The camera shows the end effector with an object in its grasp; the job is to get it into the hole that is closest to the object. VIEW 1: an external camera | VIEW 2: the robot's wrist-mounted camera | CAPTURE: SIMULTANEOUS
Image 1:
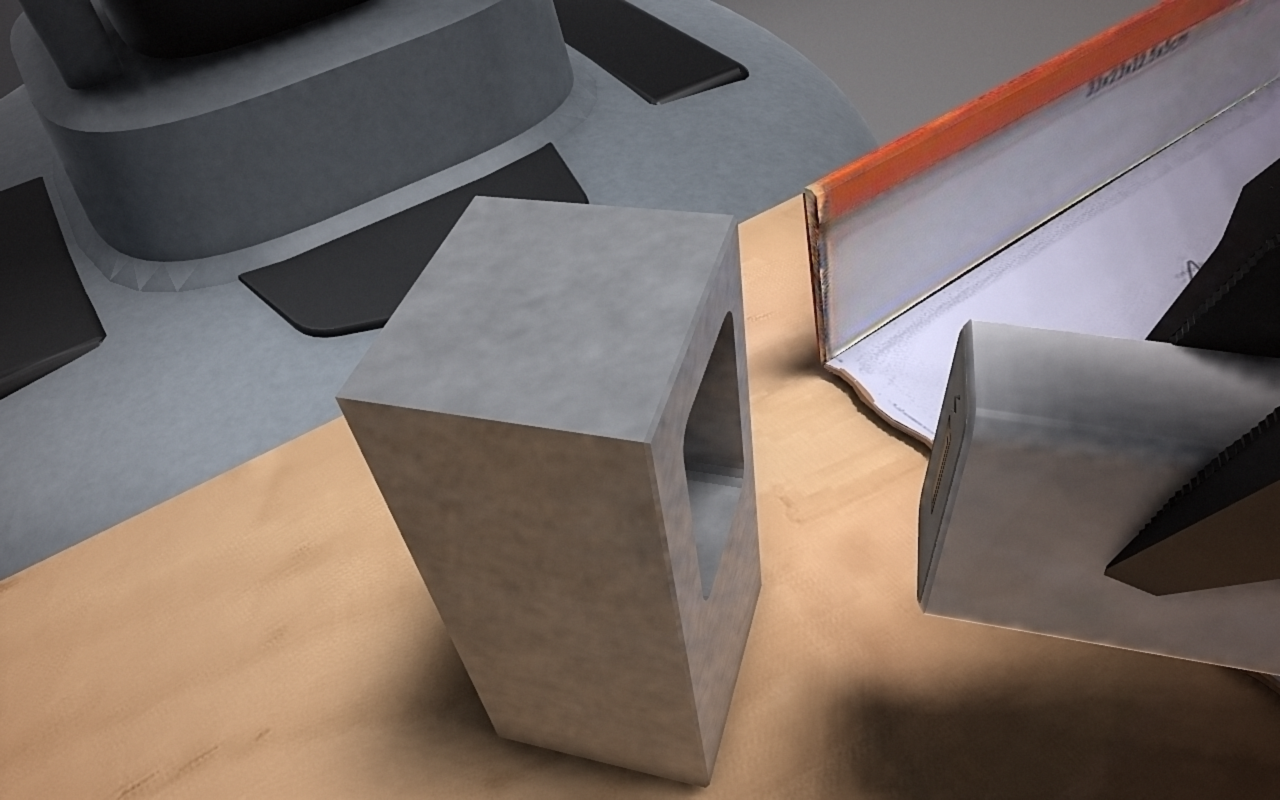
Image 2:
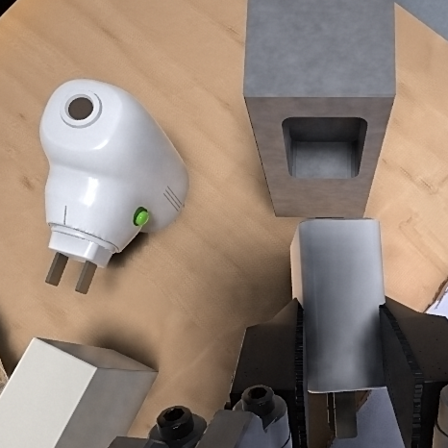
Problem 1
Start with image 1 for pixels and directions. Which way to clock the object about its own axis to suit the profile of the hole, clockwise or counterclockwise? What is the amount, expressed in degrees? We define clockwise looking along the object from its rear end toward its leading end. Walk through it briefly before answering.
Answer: Across its leading end, its midline runs from (915, 560) to (965, 359)
Matched to the hole, that would run from (916, 546) to (965, 373)
So it's rolled about 8° clockwise
Final answer: 8 degrees counterclockwise

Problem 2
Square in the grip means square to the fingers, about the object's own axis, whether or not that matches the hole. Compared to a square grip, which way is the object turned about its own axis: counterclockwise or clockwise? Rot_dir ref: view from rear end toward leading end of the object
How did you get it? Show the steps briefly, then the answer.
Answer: Across its leading end, its midline runs from (915, 560) to (965, 359)
Square in the fingers, that would run from (915, 546) to (965, 372)
So it's rolled about 8° clockwise
Final answer: clockwise

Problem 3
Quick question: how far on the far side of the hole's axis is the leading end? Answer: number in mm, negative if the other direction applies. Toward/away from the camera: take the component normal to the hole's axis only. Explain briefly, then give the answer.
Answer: Image 1: leading end at (938, 467), hole at (717, 460)
Image 2: leading end at (330, 233), hole at (324, 151)
Let g be the gap along the axis, d the offset away from image 1's camera, and s the offset downward in image 1
s ≈ -3.3 mm
In image 1 it looks 28.4 mm out along the axis: 0.98 g + 0.21 d = 28.4
In image 2 it looks 2.3 mm across the axis (right is positive): 0.65 d - 0.76 s = 2.3
Solving: g = 29.0 mm, d = -0.3 mm
Final answer: -0.3

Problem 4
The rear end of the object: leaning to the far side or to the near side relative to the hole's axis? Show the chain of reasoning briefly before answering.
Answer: Leading end at (938, 467)
20 mm back along its center line: (1100, 491)
If it were straight, that would be at (1104, 491)
The difference has a component of 3.0 px to the far side
At about 1.26 px/mm, that's 3.0 / 1.26 = 2.4 mm
Its rear end leans asin(2.4 / 20) = 7° that way, so its leading end points to the near side
Final answer: far side

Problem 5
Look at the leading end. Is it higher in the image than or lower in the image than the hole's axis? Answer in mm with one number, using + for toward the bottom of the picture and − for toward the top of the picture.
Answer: -3.3
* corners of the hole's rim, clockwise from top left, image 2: (280, 116), (369, 117), (357, 178), (289, 178)
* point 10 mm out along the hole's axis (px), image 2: (323, 179)
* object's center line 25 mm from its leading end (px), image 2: (335, 312)
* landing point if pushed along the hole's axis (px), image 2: (331, 147)
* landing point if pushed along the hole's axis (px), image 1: (720, 437)

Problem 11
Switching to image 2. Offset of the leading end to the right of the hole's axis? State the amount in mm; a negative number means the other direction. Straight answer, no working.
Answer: 2.4
